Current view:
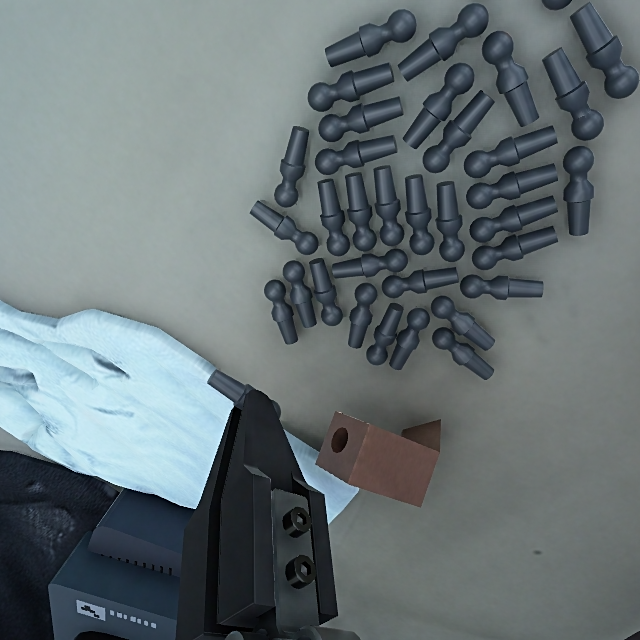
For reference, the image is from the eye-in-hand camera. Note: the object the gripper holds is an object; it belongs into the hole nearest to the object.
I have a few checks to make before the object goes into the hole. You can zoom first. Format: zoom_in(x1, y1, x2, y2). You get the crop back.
zoom_in(150, 280, 380, 510)
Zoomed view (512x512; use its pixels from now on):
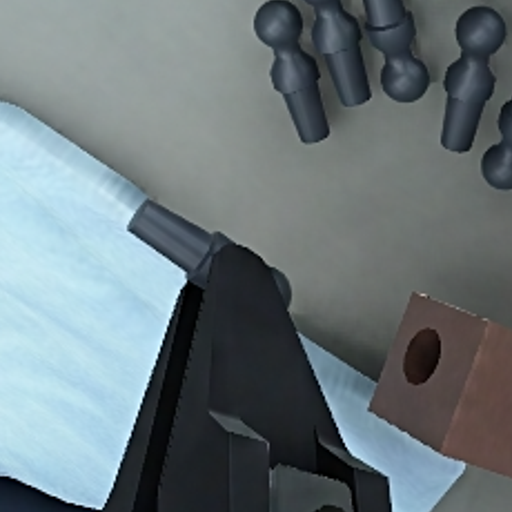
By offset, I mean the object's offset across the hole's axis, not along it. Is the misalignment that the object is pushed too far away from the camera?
No
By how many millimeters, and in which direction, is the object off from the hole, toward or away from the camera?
2.4 mm toward the camera
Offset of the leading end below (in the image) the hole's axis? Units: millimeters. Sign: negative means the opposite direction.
0.2
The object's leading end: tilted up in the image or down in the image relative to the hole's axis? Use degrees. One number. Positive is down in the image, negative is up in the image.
11
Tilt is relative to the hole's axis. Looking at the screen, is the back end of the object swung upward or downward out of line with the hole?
upward
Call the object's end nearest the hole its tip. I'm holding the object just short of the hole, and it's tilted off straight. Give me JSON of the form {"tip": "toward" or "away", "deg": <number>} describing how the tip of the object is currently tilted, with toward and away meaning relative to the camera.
{"tip": "toward", "deg": 10}
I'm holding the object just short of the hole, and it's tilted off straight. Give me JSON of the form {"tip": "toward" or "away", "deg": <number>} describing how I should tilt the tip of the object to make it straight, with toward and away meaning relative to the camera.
{"tip": "away", "deg": 10}
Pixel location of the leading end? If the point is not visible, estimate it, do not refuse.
[286, 308]
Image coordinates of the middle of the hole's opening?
[421, 356]
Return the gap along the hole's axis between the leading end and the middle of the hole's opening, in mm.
24.5 mm
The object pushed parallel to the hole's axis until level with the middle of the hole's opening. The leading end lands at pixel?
[430, 361]
